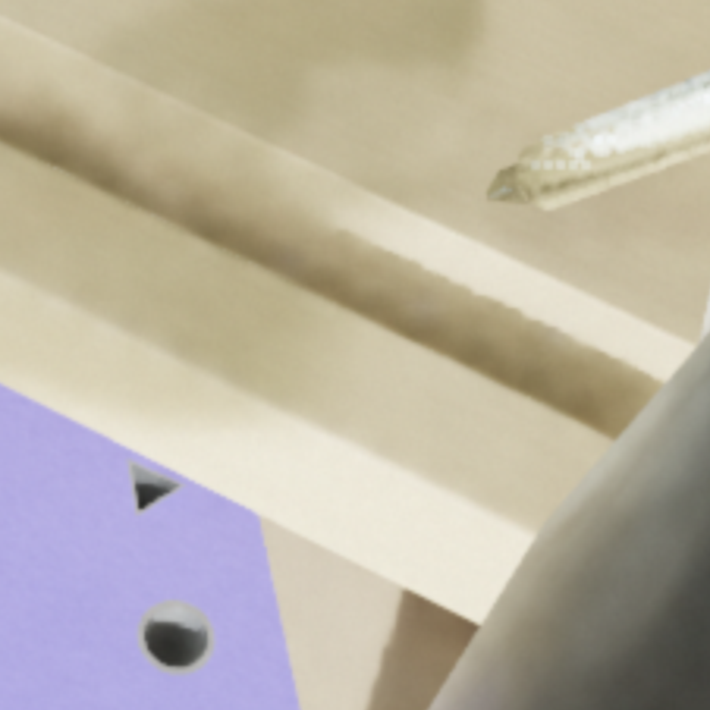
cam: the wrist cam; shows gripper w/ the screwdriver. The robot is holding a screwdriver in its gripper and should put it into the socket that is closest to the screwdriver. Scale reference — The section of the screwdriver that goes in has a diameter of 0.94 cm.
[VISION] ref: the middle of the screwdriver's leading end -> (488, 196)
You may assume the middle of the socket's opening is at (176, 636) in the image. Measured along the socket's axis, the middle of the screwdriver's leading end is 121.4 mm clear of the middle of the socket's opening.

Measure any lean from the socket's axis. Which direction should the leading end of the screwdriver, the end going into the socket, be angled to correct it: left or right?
right
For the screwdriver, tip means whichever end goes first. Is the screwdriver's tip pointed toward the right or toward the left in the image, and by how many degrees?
Toward the left, 22°
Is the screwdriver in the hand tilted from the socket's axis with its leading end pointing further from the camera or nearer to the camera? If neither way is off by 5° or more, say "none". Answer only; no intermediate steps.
Further
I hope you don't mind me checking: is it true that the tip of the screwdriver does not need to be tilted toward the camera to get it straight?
No
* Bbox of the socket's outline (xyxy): [144, 606, 207, 667]
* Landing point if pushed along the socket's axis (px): (176, 636)
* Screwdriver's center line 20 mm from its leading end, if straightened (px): (554, 103)
